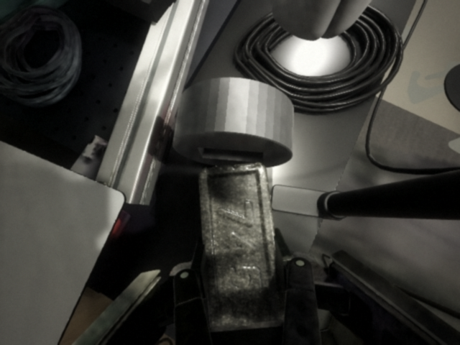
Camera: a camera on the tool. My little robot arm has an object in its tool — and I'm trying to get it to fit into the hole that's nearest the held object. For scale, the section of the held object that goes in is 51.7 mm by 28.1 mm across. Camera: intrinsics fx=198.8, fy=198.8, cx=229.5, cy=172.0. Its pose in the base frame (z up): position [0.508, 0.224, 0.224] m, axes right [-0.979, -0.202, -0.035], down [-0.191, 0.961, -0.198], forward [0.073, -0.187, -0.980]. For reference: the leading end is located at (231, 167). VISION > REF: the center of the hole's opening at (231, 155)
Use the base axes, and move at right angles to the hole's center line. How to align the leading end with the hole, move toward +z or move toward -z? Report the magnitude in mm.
Hard to tell from this view: probably between 1.0 mm -z and 11.0 mm +z. A closer look or another angle would help.
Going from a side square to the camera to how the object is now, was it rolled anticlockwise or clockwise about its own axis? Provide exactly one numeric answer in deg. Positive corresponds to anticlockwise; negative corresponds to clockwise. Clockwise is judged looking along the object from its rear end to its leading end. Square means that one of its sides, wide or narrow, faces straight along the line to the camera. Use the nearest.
+1
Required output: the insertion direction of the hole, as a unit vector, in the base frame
[0.11, -0.99, 0.00]
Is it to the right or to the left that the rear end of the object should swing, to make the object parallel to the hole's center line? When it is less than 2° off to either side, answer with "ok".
Left
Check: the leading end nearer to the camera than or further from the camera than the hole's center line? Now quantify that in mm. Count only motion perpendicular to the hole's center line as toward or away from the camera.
Hard to tell from this view: somewhere between 4.0 mm nearer and 9.0 mm further. A closer look or another angle would help.
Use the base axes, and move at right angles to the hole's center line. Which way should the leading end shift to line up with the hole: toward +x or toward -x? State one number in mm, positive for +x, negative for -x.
+0.5
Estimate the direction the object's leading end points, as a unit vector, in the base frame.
[0.30, -0.95, 0.00]
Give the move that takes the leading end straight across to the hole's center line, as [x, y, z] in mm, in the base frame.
[0.5, 0.1, 2.0]
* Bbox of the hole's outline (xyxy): [195, 147, 267, 162]
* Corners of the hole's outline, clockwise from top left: (195, 147), (267, 152), (262, 162), (202, 157)
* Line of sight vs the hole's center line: 74°
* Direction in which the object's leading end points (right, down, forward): [-0.10, -0.97, 0.20]
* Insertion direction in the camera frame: [0.09, -0.98, 0.19]
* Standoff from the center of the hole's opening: 8.9 mm
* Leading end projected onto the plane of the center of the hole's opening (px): (232, 156)
